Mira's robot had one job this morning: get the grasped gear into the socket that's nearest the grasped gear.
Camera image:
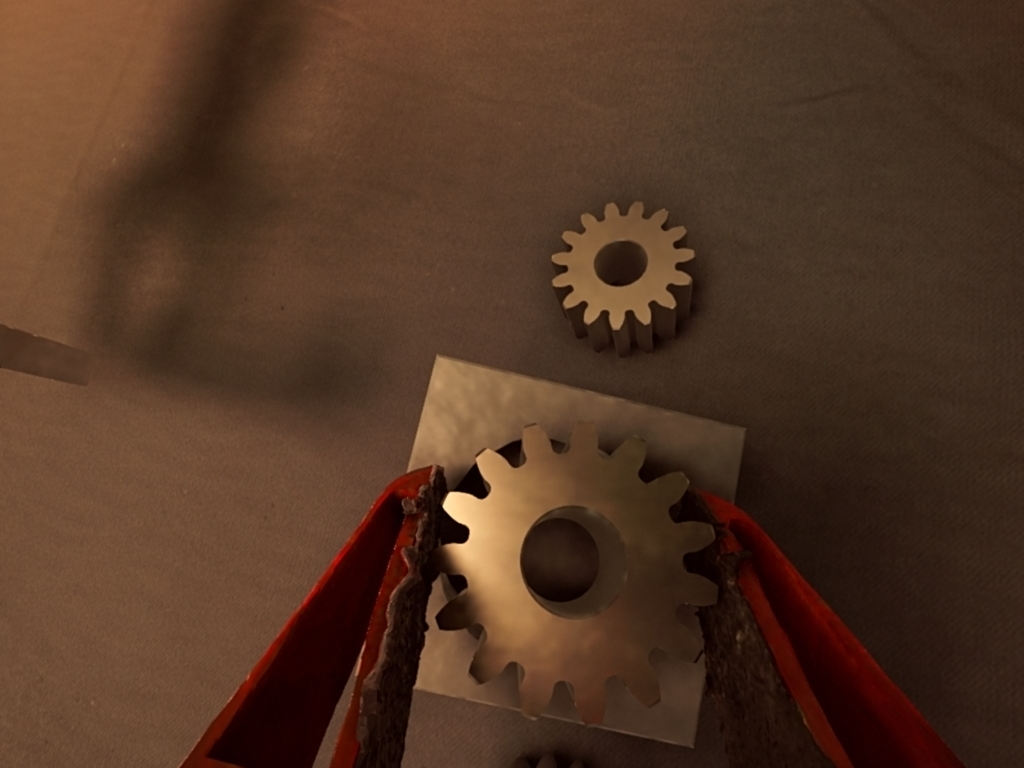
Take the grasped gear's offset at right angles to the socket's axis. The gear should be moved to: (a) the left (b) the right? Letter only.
a
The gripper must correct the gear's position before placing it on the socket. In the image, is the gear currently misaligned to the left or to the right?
To the right
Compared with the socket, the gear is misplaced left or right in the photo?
Right
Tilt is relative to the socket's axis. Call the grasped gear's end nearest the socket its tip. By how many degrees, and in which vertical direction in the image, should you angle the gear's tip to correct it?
9.6° up
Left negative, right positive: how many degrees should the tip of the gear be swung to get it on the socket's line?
-4.0°
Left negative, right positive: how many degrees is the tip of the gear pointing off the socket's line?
4.0°
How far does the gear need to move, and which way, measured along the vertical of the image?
1.5 mm toward the top
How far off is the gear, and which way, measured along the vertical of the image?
1.5 mm toward the bottom
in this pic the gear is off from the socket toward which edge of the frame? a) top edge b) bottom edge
b
